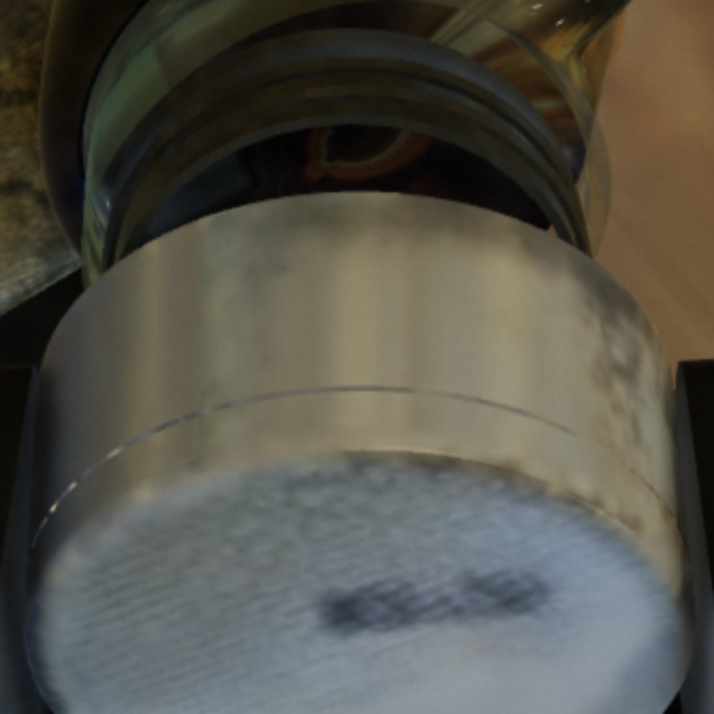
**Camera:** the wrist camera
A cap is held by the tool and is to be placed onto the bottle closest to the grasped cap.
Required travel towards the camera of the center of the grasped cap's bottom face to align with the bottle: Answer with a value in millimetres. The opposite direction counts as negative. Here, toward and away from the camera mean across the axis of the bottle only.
-1.6
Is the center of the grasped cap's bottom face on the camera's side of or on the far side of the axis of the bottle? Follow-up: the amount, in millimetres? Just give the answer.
1.6 mm to the camera's side
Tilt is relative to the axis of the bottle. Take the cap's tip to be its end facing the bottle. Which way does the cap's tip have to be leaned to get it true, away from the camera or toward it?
Away
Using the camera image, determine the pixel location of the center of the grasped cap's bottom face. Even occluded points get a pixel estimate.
(353, 412)
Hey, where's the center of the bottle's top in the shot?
(348, 318)
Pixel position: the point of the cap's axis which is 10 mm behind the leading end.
(356, 537)
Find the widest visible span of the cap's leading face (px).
634
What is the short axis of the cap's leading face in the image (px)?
408
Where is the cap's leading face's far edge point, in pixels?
(366, 597)
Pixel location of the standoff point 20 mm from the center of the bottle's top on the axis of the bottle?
(359, 505)
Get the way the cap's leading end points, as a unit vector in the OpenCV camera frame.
[0.01, -0.70, 0.71]
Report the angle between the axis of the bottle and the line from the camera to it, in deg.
36
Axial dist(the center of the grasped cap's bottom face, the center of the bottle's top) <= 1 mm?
no
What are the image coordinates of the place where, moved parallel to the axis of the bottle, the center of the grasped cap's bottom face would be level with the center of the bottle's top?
(346, 299)
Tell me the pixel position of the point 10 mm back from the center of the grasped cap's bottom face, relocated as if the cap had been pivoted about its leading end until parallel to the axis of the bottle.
(359, 513)
